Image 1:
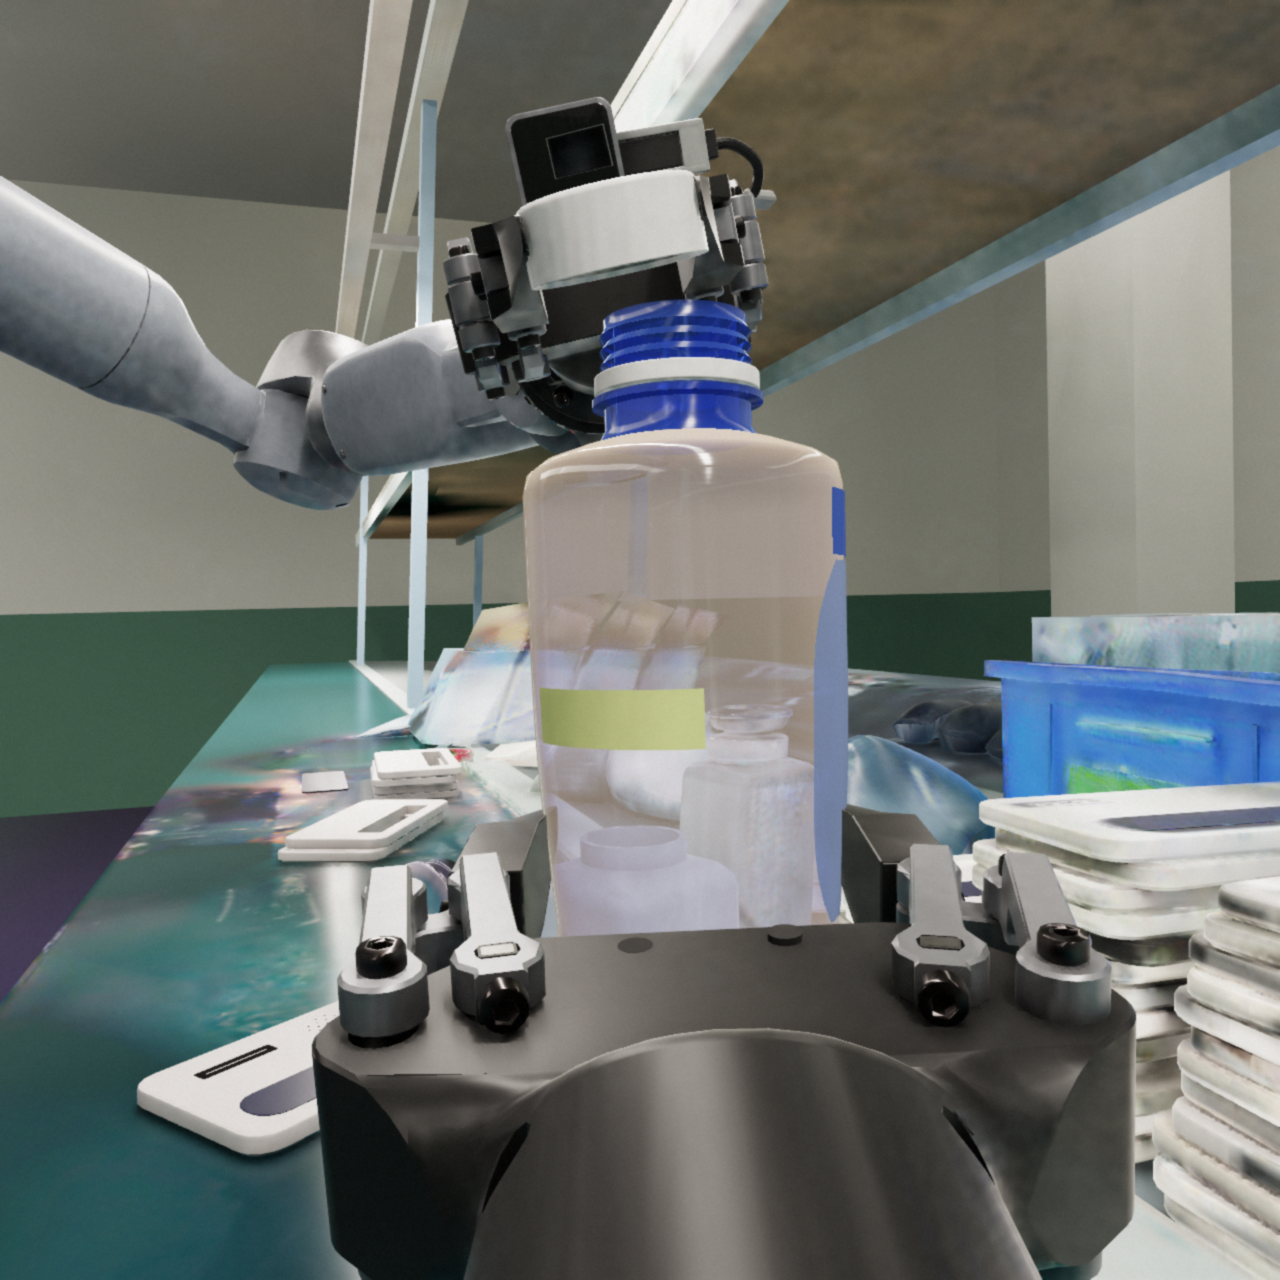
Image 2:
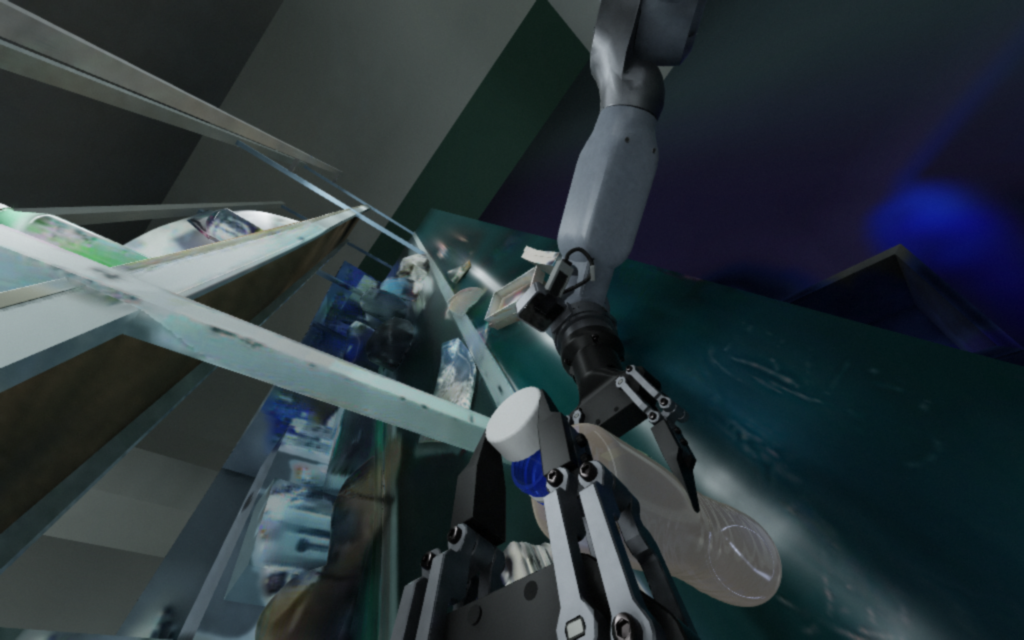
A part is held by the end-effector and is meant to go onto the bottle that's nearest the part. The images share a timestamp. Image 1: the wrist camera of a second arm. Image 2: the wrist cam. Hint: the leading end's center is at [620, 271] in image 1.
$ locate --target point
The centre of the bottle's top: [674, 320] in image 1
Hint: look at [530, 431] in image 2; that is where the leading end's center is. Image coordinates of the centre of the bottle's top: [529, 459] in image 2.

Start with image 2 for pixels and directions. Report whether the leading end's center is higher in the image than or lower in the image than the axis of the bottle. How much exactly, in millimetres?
Higher, 12.6 mm
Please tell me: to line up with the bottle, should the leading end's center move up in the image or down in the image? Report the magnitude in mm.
Down, 12.6 mm
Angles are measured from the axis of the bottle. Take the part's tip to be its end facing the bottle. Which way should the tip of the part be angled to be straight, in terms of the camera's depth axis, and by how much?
Away from the camera, 5°
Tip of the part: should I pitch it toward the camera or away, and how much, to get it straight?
Away, 5°
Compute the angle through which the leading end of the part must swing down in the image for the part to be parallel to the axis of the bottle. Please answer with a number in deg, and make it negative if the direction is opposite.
-18
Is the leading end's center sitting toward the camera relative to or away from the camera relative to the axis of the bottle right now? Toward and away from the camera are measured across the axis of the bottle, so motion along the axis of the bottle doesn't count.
Toward
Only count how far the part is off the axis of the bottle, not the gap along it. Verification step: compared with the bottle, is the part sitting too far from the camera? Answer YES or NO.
NO
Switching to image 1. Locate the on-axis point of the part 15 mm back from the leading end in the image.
[604, 193]
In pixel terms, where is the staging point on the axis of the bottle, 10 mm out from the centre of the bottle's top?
[673, 272]
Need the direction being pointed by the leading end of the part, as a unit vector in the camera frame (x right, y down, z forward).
[0.20, 0.94, 0.29]
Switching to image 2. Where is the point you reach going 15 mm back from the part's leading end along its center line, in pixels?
[512, 412]
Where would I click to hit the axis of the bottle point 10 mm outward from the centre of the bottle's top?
[515, 452]
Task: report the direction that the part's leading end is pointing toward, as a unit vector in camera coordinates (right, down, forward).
[0.63, 0.74, 0.25]
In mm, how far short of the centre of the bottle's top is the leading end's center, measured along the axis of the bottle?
8.5 mm
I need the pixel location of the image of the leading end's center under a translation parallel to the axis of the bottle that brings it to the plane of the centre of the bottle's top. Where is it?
[541, 437]
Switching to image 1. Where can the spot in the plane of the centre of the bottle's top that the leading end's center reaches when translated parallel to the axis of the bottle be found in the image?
[621, 312]
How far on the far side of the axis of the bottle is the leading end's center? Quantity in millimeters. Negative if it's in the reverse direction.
-6.6
